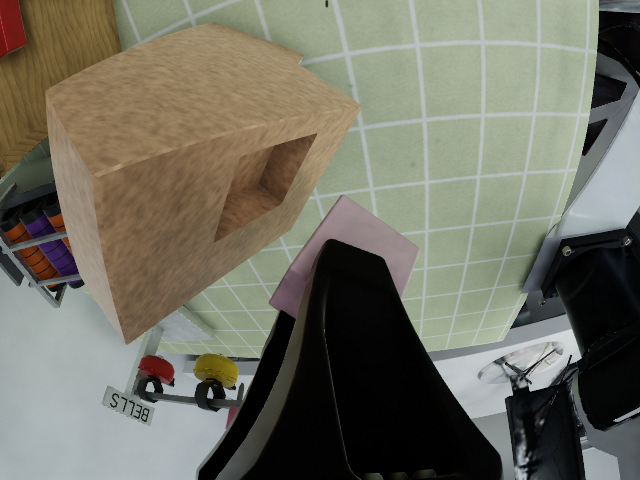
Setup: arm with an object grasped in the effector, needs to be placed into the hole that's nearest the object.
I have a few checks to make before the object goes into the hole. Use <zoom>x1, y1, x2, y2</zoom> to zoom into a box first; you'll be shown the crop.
<zoom>130, 80, 400, 350</zoom>
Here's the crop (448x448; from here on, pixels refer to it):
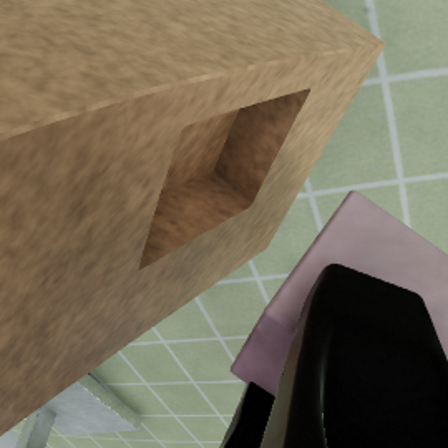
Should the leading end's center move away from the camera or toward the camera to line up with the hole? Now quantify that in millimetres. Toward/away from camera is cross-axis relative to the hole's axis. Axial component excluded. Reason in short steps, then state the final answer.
Leading end at (287, 283), hole at (224, 176)
Gap along the axis ≈ 24.5 mm
Pushed straight in, it lands at (206, 209)
Its miss has a component of 9.0 px away from the camera
Scale that way ≈ 1.73 px/mm
Offset = 9.0 / 1.73 = 5.2 mm
Answer: Toward, 5.2 mm
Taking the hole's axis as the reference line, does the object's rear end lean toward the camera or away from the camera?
Away
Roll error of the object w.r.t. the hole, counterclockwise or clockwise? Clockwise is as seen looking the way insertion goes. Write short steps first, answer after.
Across its leading end, its midline runs from (242, 345) to (325, 230)
Matched to the hole, that would run from (247, 336) to (318, 240)
So it's rolled about 13° counterclockwise
Answer: Counterclockwise
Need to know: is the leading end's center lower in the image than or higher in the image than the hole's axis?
Lower
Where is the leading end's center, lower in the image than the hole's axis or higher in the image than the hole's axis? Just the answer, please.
Lower
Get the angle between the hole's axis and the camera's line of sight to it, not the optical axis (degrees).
67°
